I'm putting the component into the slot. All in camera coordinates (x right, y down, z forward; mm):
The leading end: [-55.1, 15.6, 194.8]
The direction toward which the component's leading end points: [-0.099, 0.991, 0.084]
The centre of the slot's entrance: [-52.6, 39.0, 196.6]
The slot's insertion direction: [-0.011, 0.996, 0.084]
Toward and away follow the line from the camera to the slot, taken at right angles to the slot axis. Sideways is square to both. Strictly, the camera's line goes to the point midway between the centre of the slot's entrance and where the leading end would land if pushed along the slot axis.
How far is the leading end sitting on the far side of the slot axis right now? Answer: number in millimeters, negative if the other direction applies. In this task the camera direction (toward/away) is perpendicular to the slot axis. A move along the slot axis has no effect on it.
0.9
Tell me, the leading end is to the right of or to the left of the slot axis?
left
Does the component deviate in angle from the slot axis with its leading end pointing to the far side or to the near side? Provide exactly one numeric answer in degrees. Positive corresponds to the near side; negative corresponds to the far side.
-1
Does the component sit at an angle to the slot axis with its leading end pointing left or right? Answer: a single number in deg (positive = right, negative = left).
-5
